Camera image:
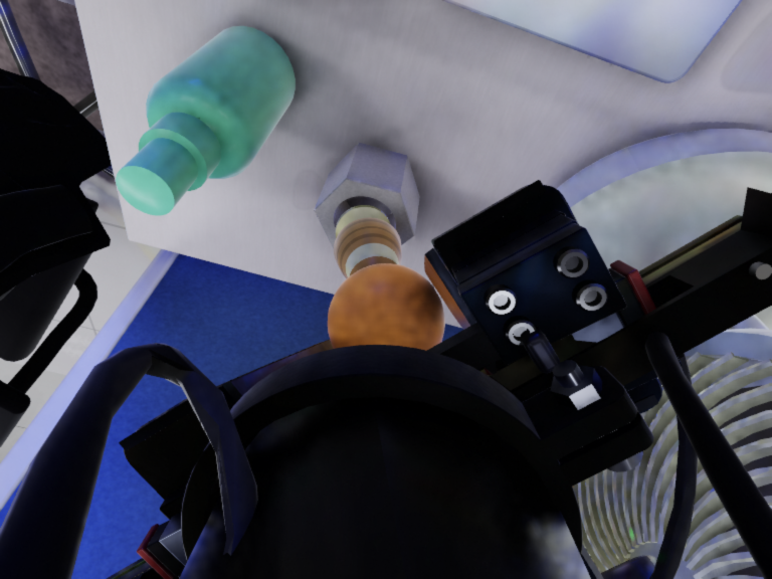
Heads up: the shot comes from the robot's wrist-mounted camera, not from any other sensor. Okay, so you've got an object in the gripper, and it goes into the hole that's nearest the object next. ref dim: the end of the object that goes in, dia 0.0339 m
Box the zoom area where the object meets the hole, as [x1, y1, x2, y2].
[150, 140, 450, 440]
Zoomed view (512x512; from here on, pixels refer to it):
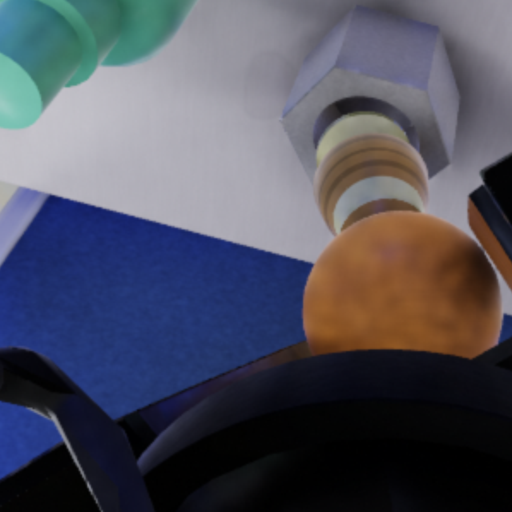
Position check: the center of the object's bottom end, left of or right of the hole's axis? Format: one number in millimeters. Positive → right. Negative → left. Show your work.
Leading end at [363, 156], hole at [365, 142]
Gap along the axis ≈ 7.1 mm
Pushed straight in, it lands at [367, 142]
Its miss has a component of 1.4 px right
Scale that way ≈ 3.12 px/mm
Offset = 1.4 / 3.12 = 0.4 mm
Final answer: 0.4
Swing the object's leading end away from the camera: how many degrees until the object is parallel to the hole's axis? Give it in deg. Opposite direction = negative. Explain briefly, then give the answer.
Leading end at [363, 156]
50 mm back along its center line: [384, 237]
If it were straight, that would be at [333, 269]
The difference has a component of 35.5 px towards the camera
At about 2.62 px/mm, that's 35.5 / 2.62 = 13.5 mm
Its tail end leans asin(13.5 / 50) = 16° that way, so its leading end points away from the camera
Final answer: -16
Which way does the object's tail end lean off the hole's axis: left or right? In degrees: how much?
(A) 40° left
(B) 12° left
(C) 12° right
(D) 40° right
C
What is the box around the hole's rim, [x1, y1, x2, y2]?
[312, 96, 419, 184]
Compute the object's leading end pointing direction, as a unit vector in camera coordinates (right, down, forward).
[-0.15, -0.53, 0.83]
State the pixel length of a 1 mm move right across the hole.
3.1
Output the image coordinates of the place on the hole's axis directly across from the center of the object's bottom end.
[362, 155]
